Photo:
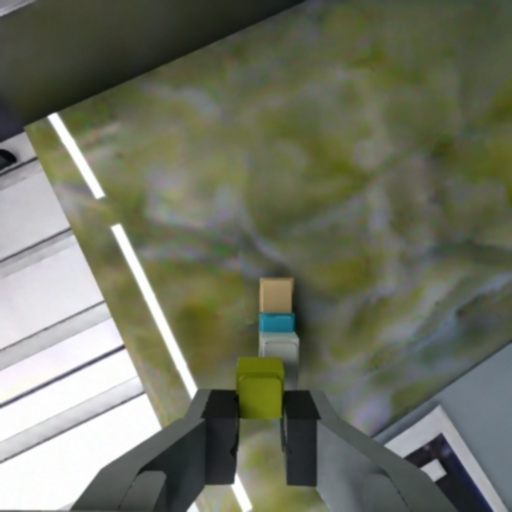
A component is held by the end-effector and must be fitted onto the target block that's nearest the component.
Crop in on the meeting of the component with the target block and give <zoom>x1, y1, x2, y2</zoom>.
<zoom>200, 310, 330, 440</zoom>
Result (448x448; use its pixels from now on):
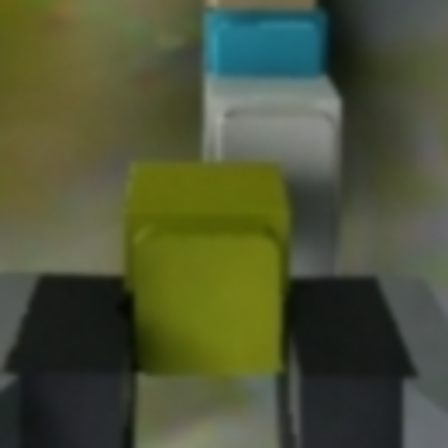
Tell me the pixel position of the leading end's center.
[206, 232]
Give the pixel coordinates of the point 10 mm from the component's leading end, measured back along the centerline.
[207, 296]
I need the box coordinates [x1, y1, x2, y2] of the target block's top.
[215, 112, 335, 305]
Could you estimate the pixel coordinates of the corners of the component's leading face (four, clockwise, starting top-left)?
[132, 161], [279, 160], [279, 303], [133, 303]
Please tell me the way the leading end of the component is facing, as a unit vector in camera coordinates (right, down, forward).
[0.00, -0.05, 1.00]
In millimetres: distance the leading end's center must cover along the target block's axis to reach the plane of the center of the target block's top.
5.5 mm
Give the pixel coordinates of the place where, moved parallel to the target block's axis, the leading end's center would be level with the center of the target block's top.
[205, 208]
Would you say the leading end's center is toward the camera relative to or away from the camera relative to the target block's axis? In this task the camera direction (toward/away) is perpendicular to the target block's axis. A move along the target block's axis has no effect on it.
toward
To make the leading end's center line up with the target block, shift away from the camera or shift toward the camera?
away
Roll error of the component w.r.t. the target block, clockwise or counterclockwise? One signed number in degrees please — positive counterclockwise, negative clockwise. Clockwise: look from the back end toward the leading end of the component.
1
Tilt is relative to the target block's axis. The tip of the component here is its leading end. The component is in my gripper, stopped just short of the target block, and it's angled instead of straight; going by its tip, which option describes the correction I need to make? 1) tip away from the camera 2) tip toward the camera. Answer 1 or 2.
1
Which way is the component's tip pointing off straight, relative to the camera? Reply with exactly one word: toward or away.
toward
